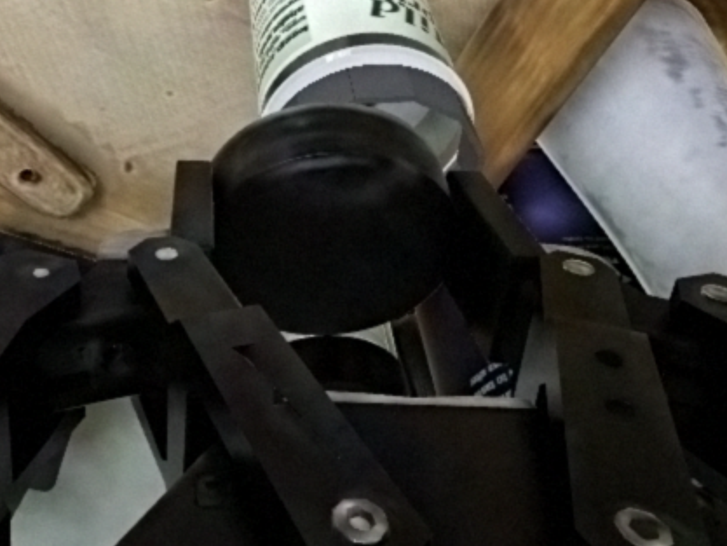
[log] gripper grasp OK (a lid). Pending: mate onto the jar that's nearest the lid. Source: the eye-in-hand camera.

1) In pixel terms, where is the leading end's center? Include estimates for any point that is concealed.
(320, 200)

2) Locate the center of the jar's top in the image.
(376, 181)

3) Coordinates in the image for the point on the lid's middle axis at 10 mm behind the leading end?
(326, 233)

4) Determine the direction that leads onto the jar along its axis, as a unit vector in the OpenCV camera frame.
[0.00, -0.65, 0.76]

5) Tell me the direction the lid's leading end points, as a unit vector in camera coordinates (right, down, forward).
[0.01, -0.62, 0.78]

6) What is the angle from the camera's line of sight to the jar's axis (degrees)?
44

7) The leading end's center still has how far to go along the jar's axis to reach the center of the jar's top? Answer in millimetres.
2.5 mm

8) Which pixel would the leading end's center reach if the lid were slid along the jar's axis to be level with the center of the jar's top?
(319, 193)

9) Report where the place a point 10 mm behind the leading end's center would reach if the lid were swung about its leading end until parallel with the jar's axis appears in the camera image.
(326, 235)

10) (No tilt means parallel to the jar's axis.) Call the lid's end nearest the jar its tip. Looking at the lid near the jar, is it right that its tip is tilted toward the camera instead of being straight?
No

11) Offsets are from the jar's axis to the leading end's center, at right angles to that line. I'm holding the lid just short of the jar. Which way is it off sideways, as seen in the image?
Left.

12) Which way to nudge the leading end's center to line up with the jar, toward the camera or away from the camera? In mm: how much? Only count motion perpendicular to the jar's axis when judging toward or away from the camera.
0.2 mm toward

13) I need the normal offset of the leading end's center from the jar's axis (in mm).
12.1
